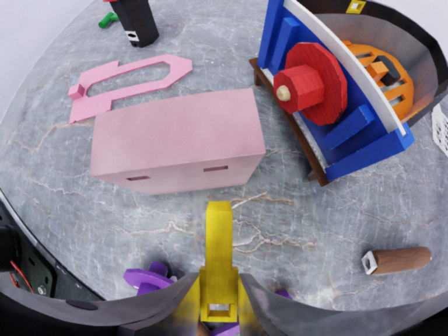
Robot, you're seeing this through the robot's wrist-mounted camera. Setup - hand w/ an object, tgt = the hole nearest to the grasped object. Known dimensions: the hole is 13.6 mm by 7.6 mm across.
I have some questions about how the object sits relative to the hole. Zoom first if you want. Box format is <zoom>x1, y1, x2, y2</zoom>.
<zoom>100, 110, 300, 310</zoom>
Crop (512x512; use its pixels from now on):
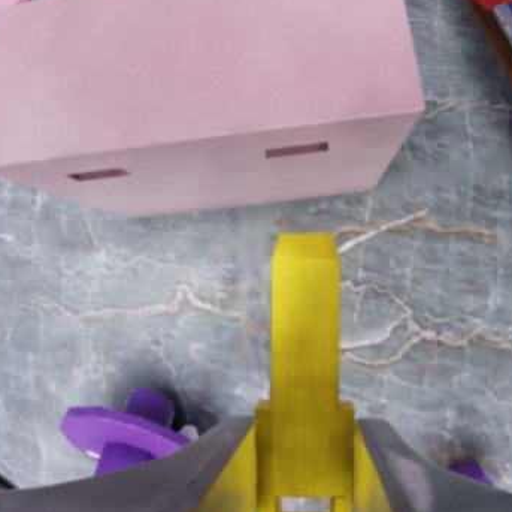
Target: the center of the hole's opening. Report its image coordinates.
[296, 150]
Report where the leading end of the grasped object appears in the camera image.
[306, 233]
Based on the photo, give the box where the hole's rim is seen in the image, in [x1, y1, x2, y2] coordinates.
[262, 141, 329, 158]
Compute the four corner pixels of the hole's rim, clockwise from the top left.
[262, 150], [329, 141], [328, 150], [266, 158]
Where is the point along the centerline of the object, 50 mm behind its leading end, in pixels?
[305, 476]
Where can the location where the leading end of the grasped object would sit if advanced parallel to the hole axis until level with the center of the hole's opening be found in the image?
[295, 145]
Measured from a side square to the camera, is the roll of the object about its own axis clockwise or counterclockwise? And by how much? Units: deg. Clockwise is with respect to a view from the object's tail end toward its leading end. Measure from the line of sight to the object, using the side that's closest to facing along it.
Counterclockwise, 2 degrees
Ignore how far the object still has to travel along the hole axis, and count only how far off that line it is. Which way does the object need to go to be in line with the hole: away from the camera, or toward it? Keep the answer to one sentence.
It needs to go away from the camera.
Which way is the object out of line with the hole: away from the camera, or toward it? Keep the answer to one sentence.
It is out of line toward the camera.
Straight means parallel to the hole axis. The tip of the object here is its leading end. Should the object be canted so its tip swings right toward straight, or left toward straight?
Left
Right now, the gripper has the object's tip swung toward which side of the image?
Right
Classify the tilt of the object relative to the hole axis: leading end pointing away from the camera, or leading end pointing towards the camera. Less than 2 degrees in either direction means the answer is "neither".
neither
